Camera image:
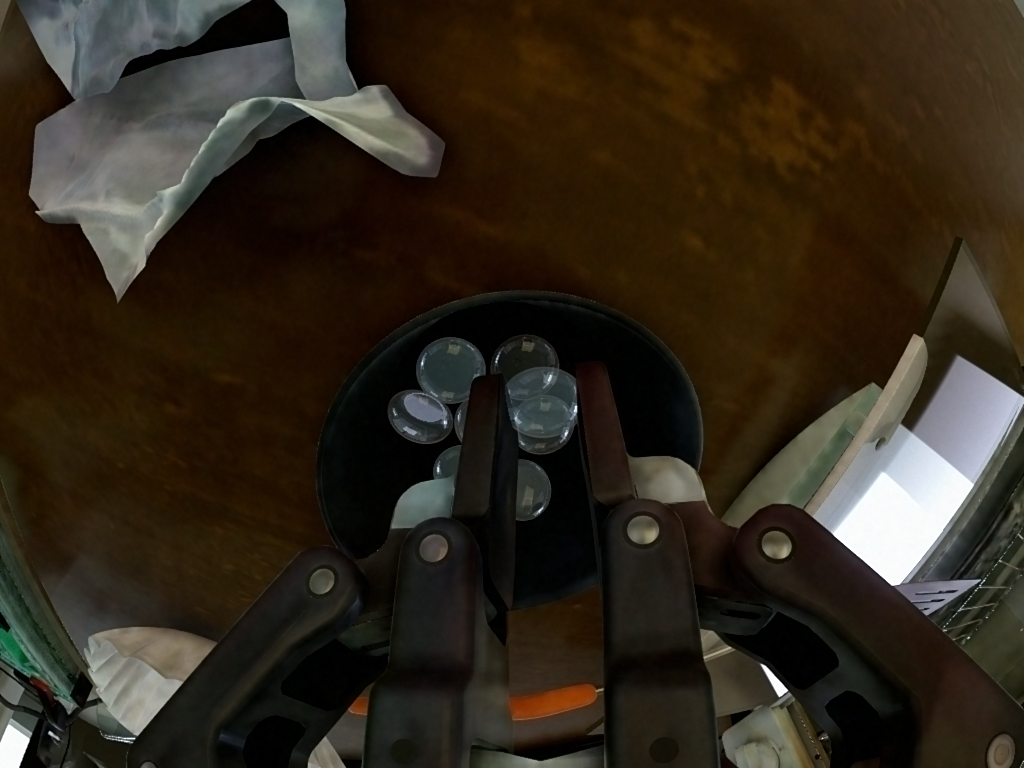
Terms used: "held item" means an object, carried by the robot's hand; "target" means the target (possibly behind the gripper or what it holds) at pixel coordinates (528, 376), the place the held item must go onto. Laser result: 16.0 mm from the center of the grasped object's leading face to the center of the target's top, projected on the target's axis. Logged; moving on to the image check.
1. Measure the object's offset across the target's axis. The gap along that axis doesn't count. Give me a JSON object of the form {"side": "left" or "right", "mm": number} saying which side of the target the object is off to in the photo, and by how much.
{"side": "right", "mm": 2.0}

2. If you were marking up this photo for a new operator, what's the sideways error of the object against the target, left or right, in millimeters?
Right, 2.0 mm

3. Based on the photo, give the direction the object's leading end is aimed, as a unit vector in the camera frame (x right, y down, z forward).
[0.03, -0.65, 0.76]

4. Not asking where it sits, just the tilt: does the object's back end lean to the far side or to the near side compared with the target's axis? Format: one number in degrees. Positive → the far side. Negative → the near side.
12

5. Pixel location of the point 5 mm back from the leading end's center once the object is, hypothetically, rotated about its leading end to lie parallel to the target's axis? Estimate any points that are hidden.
[546, 403]

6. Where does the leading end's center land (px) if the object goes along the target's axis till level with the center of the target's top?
[532, 366]

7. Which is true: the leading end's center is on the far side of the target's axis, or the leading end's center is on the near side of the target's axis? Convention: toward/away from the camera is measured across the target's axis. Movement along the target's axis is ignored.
near side

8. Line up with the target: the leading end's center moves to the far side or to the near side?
far side

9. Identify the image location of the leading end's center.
[542, 393]

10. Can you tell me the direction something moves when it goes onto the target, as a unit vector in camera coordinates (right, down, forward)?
[-0.11, -0.42, 0.90]

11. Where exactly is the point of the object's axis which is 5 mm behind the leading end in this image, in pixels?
[543, 408]
